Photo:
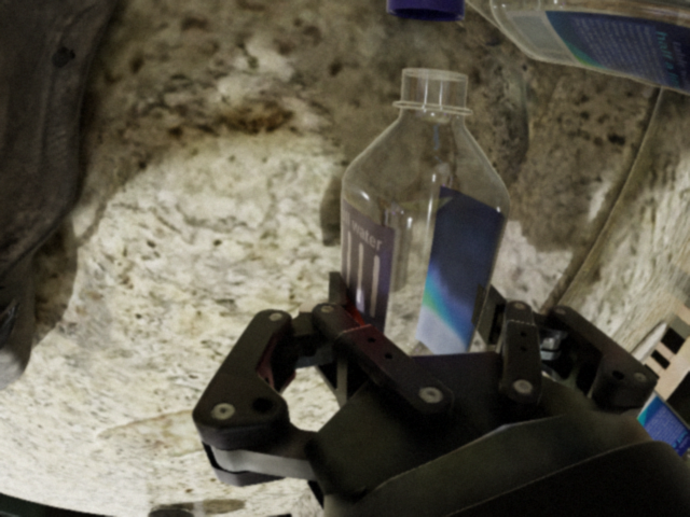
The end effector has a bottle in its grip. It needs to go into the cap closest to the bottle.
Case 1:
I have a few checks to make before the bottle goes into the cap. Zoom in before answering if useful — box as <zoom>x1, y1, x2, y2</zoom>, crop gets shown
<zoom>290, 0, 630, 340</zoom>
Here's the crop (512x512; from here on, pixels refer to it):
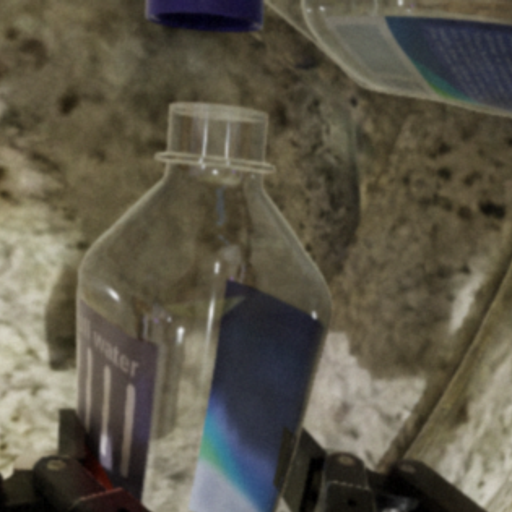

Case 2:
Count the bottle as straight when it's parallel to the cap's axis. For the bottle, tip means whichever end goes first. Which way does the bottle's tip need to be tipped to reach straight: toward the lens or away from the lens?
Toward the lens, by 5.8°.

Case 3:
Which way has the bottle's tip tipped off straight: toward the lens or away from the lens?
Away from the lens, by 5.8°.

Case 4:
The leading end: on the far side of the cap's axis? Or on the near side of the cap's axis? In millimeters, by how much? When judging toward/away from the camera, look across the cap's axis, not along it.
Hard to tell from this view: somewhere between 15.0 mm to the near side and 3.0 mm to the near side. I'd look again from closer, or from another side.

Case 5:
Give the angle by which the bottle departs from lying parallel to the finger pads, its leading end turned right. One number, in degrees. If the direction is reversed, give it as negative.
0.9

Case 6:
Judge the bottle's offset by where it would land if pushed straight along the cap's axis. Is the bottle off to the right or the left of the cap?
It's off to the right.

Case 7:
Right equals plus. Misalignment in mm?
4.9 mm

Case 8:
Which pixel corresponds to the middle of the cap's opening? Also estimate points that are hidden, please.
(204, 22)

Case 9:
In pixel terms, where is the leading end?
(218, 109)

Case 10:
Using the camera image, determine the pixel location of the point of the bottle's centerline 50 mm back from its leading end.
(202, 291)

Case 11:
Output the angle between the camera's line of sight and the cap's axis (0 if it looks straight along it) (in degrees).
80.3 degrees

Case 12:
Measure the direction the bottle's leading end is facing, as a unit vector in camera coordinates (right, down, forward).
[0.03, -0.89, -0.46]

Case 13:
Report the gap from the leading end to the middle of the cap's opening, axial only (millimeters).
24.7 mm

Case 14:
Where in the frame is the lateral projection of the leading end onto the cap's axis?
(200, 107)

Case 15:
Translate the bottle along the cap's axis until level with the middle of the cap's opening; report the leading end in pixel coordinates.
(223, 18)

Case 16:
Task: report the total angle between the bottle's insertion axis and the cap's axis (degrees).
5.8 degrees
